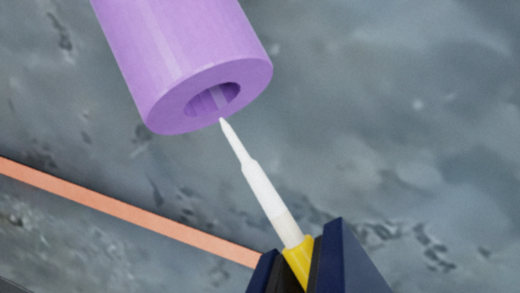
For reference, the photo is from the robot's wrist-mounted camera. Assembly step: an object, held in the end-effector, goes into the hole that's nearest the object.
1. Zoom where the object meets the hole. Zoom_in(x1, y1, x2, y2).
zoom_in(80, 0, 360, 280)
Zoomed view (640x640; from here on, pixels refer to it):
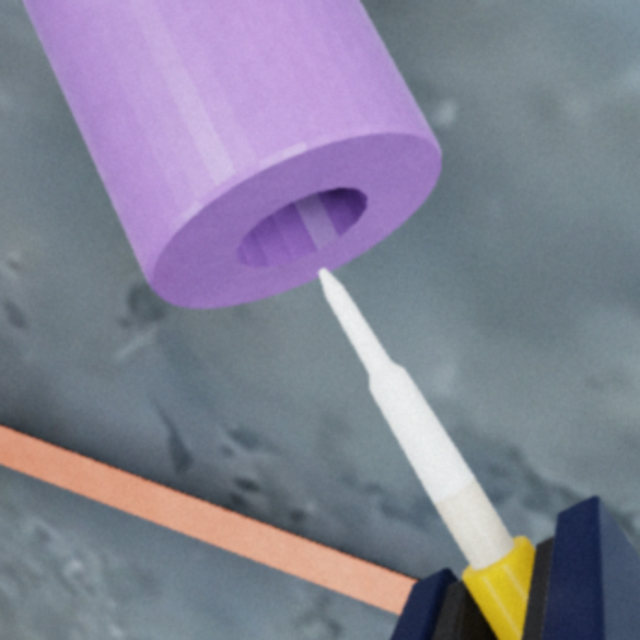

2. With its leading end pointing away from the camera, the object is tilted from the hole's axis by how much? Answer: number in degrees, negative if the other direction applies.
-11

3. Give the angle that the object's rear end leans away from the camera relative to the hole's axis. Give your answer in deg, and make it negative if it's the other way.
+11

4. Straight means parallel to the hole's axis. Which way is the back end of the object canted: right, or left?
It's canted right.

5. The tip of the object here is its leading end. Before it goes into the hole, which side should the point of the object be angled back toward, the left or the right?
It should be angled back toward the right.

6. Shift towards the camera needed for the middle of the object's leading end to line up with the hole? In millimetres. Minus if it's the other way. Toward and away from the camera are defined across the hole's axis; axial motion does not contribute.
-3

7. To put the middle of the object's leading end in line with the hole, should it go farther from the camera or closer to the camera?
Farther

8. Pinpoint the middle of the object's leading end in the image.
[321, 269]

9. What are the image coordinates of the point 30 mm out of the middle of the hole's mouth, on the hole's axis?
[469, 563]

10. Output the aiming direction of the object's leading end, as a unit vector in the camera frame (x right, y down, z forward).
[-0.52, -0.86, 0.03]

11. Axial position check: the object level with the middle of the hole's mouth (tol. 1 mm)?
No

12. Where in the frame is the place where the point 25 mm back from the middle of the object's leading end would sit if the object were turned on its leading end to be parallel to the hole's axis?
[468, 565]

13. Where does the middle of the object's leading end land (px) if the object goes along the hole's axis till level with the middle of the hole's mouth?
[295, 216]

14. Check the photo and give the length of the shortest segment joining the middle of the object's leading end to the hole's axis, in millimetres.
3 mm
